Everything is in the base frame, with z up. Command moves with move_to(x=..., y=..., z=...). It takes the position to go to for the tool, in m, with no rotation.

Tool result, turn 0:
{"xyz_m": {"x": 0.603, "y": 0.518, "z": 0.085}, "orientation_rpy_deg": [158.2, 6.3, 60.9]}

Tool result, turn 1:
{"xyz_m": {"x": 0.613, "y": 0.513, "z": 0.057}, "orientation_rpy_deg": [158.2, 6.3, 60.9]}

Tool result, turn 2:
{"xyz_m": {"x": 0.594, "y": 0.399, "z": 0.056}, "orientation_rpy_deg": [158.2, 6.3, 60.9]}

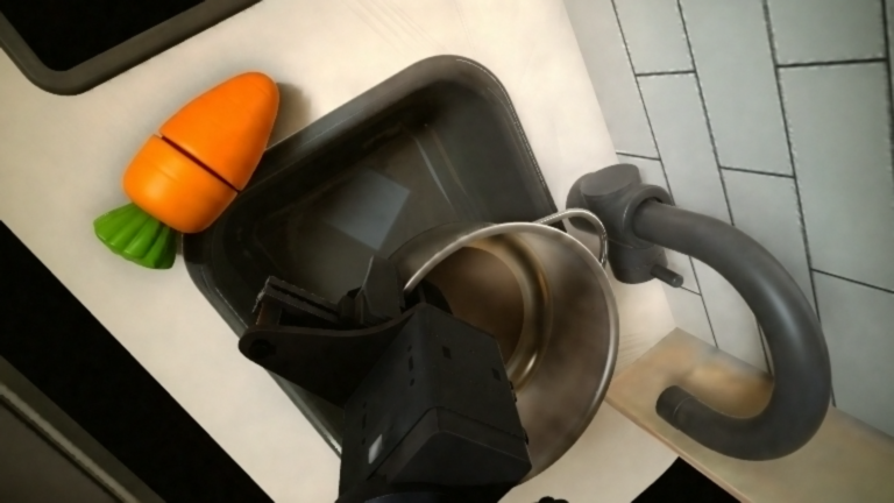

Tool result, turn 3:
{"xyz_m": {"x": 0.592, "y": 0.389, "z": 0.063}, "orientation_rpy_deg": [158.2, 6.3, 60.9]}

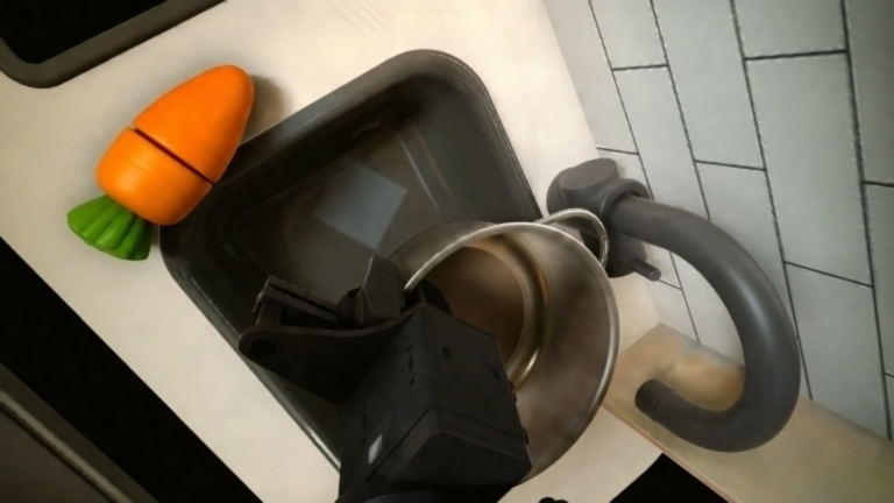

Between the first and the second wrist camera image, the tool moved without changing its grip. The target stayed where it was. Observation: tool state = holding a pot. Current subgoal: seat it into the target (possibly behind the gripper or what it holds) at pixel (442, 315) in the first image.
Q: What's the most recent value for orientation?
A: [158.2, 6.3, 60.9]
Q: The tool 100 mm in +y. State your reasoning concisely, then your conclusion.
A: Now at {"x": 0.592, "y": 0.389, "z": 0.063}
Move by {"x": 0.000, "y": 0.100, "z": 0.000}
x: 0.592 + 0.000 = 0.592
y: 0.389 + 0.100 = 0.489
z: 0.063 + 0.000 = 0.063
So: move_to(x=0.592, y=0.489, z=0.063)
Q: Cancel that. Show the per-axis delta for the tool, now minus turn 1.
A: {"x": -0.021, "y": -0.124, "z": 0.006}
